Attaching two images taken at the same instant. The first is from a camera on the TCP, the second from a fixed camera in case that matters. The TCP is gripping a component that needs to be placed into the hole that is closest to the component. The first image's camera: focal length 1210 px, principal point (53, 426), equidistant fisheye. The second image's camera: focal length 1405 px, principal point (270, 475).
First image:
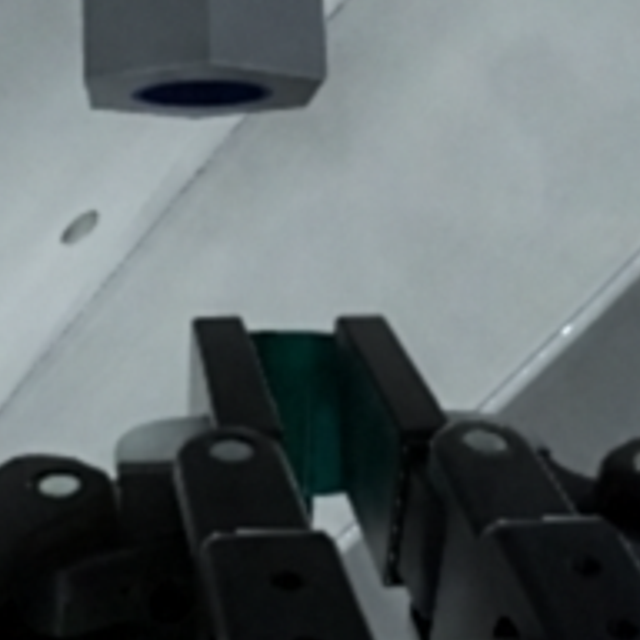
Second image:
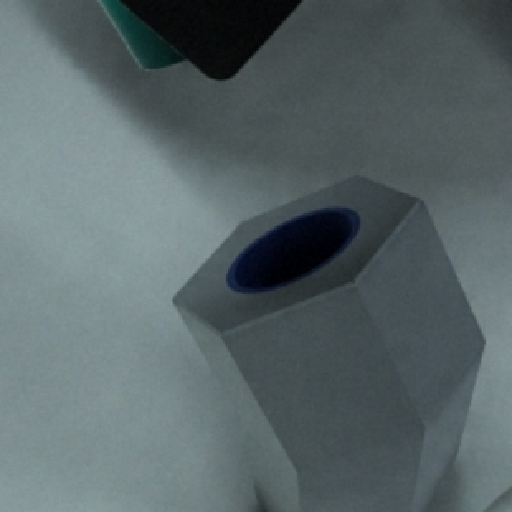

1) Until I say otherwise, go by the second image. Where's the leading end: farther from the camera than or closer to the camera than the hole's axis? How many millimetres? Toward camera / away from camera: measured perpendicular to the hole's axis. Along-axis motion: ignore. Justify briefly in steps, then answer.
The second image: leading end at (194, 40), hole at (292, 249)
The first image: leading end at (287, 332), hole at (202, 94)
Let g be the gap along the axis, d the offset away from the second image's camera, and s the offset to the right in the second image
s ≈ 1.0 mm
In the second image it looks 28.1 mm out along the axis: 0.92 g + 0.39 d = 28.1
In the first image it looks 11.4 mm across the axis (right is positive): -0.98 d - 0.19 s = 11.4
Solving: g = 35.6 mm, d = -11.8 mm
Answer: Closer, 11.8 mm
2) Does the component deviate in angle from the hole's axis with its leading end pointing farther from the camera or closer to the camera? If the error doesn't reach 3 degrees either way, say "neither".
neither
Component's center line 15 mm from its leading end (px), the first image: (286, 436)
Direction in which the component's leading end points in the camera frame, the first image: [0.01, -1.00, -0.04]
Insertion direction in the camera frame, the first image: [-0.02, -1.00, -0.06]
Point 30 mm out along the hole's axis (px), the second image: (196, 61)
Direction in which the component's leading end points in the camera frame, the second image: [0.41, 0.77, 0.49]
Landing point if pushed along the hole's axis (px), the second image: (314, 276)
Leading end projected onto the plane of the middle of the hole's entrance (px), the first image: (280, 88)
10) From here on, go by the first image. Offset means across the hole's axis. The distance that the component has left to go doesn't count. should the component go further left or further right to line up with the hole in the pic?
further left
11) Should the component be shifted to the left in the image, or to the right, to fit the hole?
It should be shifted to the left.
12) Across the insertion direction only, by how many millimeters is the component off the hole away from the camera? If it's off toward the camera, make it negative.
-2.9 mm
